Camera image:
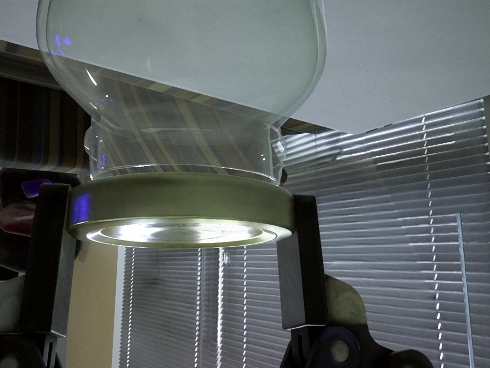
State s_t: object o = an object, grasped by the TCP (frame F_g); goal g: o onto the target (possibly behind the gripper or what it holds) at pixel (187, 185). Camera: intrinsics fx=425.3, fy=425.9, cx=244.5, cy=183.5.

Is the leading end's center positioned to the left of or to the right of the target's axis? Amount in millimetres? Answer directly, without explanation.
1 mm left
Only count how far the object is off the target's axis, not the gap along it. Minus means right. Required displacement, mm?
-1 mm
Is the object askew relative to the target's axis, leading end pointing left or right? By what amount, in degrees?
1° left
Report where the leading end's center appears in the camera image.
[184, 201]
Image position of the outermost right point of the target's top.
[279, 187]
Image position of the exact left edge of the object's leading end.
[71, 200]
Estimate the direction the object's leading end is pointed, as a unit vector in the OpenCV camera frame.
[-0.02, -0.97, 0.25]
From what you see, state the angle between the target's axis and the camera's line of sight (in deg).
80
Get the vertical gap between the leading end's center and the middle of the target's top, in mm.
5
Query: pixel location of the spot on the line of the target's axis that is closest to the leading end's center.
[187, 201]
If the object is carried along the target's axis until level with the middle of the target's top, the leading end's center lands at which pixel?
[184, 185]
